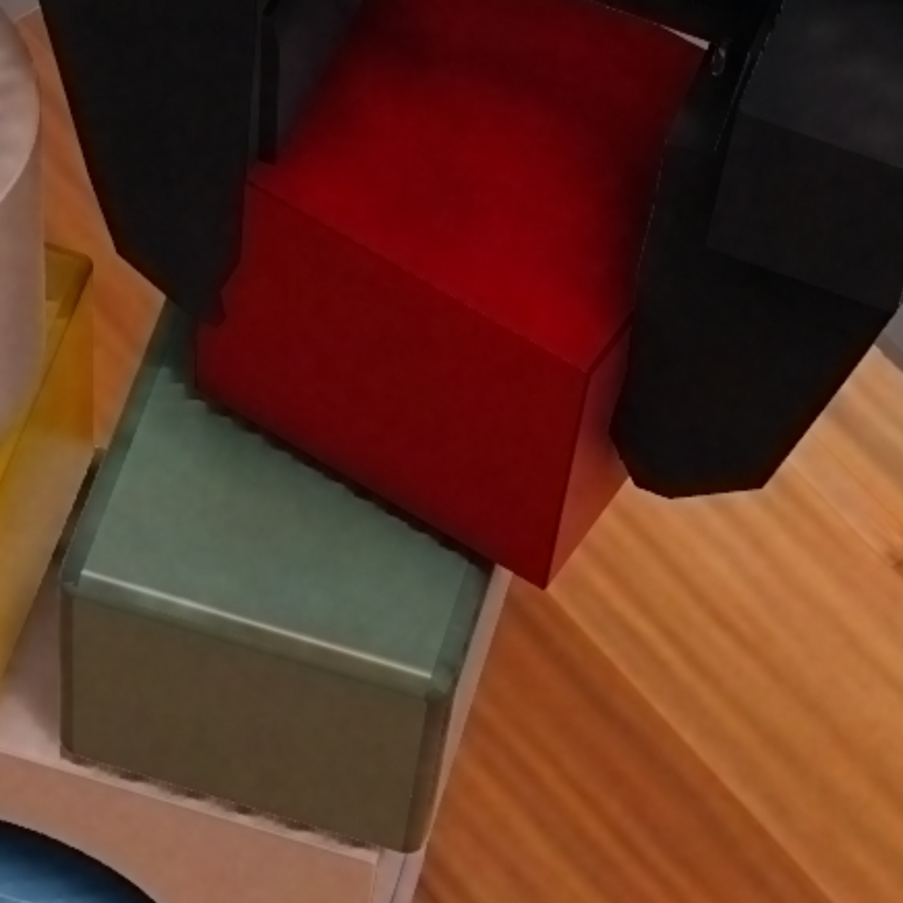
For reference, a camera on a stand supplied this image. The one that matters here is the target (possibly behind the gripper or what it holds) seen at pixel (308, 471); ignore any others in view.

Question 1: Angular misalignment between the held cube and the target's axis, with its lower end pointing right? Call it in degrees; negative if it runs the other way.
0
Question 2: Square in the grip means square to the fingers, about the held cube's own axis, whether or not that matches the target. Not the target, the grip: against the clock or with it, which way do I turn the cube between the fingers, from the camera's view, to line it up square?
against
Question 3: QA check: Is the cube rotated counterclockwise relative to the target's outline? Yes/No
No
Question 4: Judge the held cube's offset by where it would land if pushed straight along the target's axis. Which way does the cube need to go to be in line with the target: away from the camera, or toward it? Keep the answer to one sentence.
It needs to go toward the camera.
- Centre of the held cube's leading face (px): (469, 357)
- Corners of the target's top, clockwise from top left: (174, 266), (553, 372), (450, 691), (52, 575)
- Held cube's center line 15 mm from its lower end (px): (486, 241)
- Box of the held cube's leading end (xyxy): [192, 138, 740, 593]
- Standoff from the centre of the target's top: 1.5 mm
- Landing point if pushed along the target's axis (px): (467, 368)
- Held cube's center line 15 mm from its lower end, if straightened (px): (486, 243)
